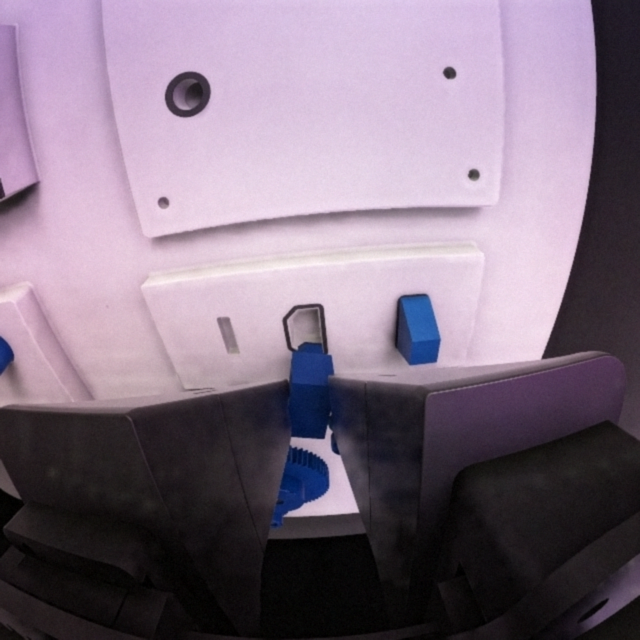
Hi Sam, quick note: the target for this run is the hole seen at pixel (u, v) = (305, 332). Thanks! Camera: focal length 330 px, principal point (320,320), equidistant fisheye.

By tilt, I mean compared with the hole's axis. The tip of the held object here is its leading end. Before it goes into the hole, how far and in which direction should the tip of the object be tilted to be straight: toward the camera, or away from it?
8° toward the camera
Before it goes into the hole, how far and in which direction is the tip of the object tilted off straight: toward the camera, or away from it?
8° away from the camera
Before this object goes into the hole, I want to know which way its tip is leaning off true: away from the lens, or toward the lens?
Away from the lens
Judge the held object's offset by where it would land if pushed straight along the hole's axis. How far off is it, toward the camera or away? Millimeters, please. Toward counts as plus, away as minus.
-9.9 mm
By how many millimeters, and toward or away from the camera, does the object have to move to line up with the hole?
9.9 mm toward the camera.
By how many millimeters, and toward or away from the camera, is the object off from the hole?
9.9 mm away from the camera.
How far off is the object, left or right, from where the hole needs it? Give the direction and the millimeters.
0.8 mm right
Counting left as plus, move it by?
0.8 mm
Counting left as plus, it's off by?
-0.8 mm
